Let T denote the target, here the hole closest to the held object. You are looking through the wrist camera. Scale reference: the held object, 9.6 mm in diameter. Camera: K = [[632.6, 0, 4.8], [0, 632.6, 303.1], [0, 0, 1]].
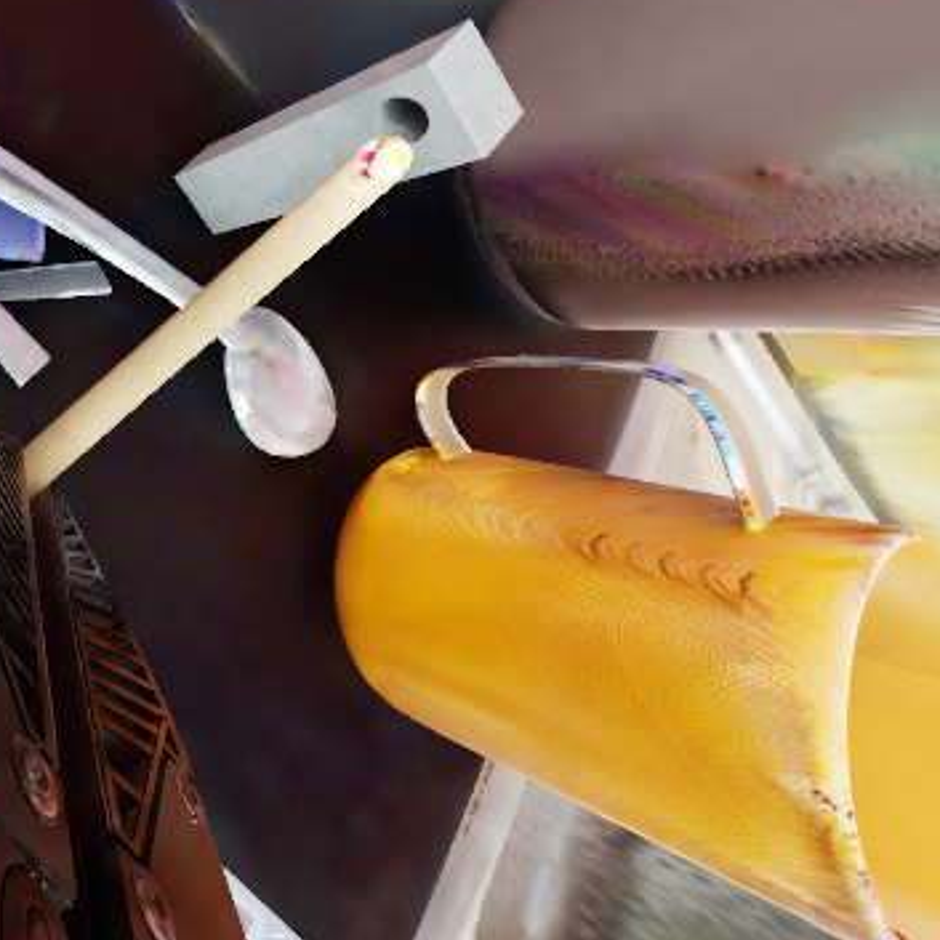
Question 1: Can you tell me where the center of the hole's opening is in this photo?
(400, 120)
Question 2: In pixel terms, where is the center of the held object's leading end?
(400, 145)
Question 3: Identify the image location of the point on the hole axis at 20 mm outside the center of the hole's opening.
(348, 174)
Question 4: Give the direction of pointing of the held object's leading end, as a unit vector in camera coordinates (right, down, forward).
[0.76, -0.63, 0.14]
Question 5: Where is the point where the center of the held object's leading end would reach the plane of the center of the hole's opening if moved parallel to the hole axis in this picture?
(414, 130)
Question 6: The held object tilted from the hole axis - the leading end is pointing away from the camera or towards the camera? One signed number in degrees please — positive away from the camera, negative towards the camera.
-11
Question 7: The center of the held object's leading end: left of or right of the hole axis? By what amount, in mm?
Right, 3.3 mm
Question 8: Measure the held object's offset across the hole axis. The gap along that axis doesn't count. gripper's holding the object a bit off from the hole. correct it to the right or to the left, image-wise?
to the left
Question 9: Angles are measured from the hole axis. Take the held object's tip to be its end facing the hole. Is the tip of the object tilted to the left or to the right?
The tip is tilted to the right.
